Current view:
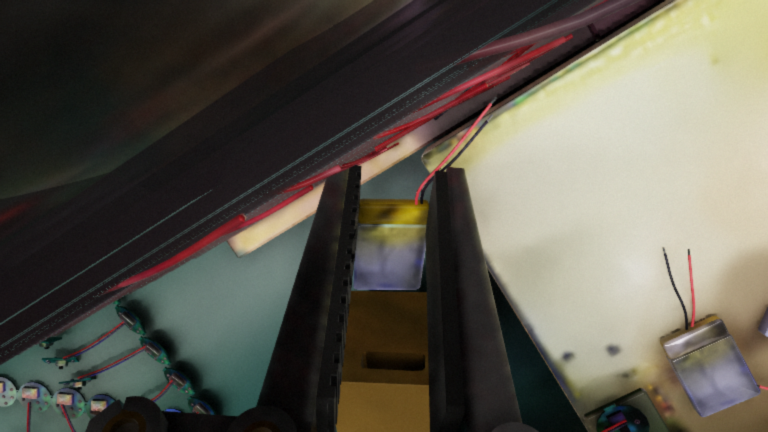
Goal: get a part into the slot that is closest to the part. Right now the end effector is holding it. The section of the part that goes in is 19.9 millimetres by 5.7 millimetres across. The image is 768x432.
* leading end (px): (386,285)
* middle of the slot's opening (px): (393,361)
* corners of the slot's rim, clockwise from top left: (362,351), (425,353), (424,371), (359,368)
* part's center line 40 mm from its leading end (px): (398,164)
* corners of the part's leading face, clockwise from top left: (352,279), (417,279), (420,291), (353,291)
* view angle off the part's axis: 50.7°
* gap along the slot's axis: 33.2 mm
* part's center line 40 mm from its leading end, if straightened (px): (376,170)
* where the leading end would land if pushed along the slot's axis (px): (392,356)
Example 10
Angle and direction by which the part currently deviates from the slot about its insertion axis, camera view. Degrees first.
10.8° counterclockwise
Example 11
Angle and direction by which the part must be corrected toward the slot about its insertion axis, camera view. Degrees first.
10.8° clockwise
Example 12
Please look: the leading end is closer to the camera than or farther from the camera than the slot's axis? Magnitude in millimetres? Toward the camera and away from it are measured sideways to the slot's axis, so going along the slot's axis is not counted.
farther, 1.7 mm
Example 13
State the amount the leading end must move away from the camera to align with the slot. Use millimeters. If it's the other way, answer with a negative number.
-1.7
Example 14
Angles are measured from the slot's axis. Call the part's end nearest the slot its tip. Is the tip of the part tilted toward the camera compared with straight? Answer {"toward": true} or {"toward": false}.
{"toward": true}
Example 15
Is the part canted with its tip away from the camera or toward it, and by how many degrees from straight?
Tip toward the camera, 3.8°
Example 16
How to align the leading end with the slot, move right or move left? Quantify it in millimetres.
right, 0.1 mm
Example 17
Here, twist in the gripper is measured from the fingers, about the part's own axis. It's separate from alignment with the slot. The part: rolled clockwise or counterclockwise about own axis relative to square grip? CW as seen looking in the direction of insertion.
counterclockwise
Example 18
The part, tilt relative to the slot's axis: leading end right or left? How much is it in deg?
left, 8.4°
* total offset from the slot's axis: 1.7 mm
